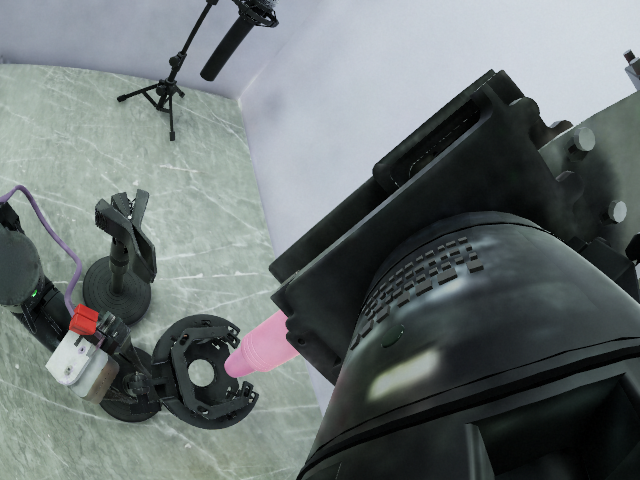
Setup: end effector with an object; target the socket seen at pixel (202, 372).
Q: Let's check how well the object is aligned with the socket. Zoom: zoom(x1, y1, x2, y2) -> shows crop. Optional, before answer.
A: zoom(170, 320, 320, 470)
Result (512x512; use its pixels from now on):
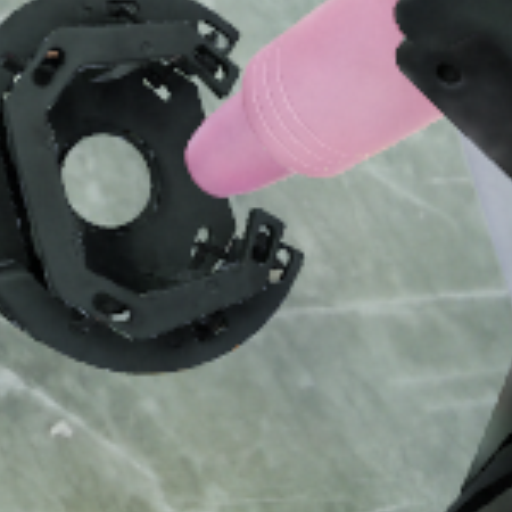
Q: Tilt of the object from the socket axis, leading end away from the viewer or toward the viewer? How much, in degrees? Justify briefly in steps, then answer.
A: Leading end at (212, 166)
50 mm back along its center line: (341, 85)
If it were straight, that would be at (308, 150)
The difference has a component of 53.4 px away from the viewer
At about 4.24 px/mm, that's 53.4 / 4.24 = 12.6 mm
Its tail end leans asin(12.6 / 50) = 15° that way, so its leading end points toward the viewer
Final answer: toward, 15 degrees
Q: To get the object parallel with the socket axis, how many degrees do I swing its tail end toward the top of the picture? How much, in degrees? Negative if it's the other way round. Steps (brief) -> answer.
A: Leading end at (212, 166)
50 mm back along its center line: (341, 85)
If it were straight, that would be at (308, 150)
The difference has a component of 59.6 px toward the top of the picture
At about 4.84 px/mm, that's 59.6 / 4.84 = 12.3 mm
Its tail end leans asin(12.3 / 50) = 14° that way, so its leading end points toward the bottom of the picture
Final answer: -14
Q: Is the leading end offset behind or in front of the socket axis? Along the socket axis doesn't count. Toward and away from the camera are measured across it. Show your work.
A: Leading end at (212, 166), socket at (109, 179)
Gap along the axis ≈ 57.4 mm
Pushed straight in, it lands at (137, 176)
Its miss has a component of 28.6 px away from the viewer
Scale that way ≈ 3.22 px/mm
Offset = 28.6 / 3.22 = 8.9 mm
Final answer: behind
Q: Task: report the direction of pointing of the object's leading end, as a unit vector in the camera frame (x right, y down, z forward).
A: [-0.72, 0.60, 0.35]
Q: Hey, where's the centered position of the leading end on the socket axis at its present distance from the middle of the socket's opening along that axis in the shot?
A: (178, 170)
